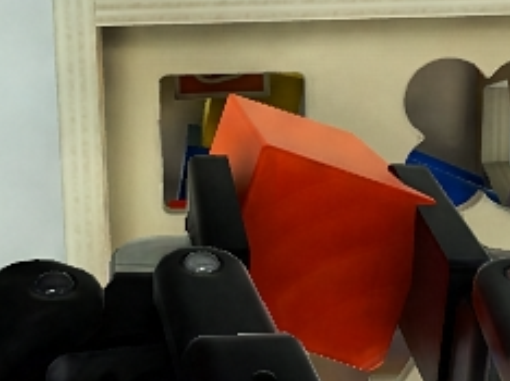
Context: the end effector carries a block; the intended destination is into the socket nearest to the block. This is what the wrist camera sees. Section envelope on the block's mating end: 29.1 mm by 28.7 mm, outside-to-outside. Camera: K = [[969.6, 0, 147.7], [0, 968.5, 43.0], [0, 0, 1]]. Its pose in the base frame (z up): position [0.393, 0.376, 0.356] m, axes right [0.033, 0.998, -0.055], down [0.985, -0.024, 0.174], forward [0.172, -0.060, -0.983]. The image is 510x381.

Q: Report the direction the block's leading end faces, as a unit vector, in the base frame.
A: [0.09, -0.06, -0.99]

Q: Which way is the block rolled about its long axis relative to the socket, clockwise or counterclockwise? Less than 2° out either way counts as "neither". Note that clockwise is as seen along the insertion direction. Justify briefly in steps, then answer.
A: Across its leading end, its midline runs from (249, 238) to (292, 112)
Matched to the socket, that would run from (272, 242) to (269, 109)
So it's rolled about 20° clockwise
Answer: Clockwise

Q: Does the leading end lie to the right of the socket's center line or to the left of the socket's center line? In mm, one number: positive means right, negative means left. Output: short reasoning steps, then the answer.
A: Leading end at (271, 176), socket at (232, 144)
Gap along the axis ≈ 24.6 mm
Pushed straight in, it lands at (263, 144)
Its miss has a component of 30.7 px right
Scale that way ≈ 4.18 px/mm
Offset = 30.7 / 4.18 = 7.3 mm
Answer: 7.3

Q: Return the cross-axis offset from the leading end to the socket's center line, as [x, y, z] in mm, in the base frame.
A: [-0.1, -7.4, 0.0]

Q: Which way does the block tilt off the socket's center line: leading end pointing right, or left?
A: Left

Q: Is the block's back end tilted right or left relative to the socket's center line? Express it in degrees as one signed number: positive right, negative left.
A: 4

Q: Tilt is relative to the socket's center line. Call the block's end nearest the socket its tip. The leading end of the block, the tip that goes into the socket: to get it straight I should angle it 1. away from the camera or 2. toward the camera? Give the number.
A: 2

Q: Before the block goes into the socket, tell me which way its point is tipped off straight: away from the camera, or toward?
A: Away
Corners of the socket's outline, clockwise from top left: (158, 75), (305, 72), (306, 213), (162, 214)
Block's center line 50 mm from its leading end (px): (310, 241)
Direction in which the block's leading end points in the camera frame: [0.00, -0.08, 1.00]
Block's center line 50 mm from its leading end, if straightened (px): (292, 269)
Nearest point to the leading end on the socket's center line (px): (236, 176)
